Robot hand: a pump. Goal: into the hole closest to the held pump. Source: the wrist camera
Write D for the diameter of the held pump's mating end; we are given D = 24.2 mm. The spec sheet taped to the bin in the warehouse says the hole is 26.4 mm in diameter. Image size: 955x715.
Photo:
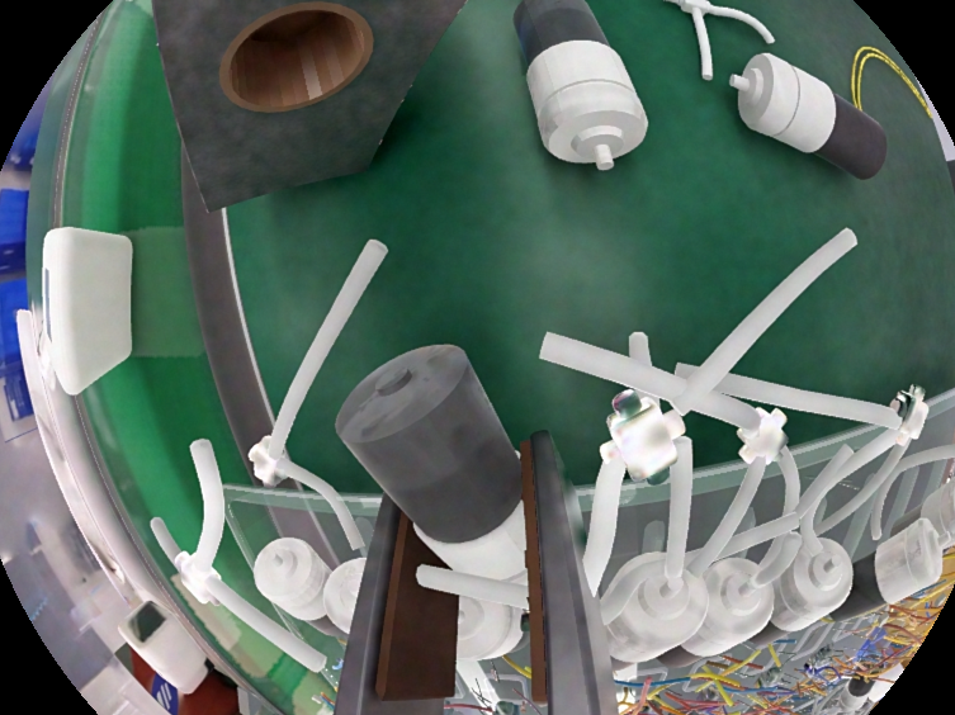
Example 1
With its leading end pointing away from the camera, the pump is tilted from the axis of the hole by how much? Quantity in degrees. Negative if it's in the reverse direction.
-16.9

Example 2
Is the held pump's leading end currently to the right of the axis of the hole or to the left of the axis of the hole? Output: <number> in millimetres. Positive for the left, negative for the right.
0.5
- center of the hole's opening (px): (297, 62)
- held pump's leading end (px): (391, 377)
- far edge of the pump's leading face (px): (380, 358)
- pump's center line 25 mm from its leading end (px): (458, 478)
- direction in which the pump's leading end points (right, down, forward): [-0.39, -0.80, -0.46]
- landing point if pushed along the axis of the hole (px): (296, 70)
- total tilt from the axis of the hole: 19.5°
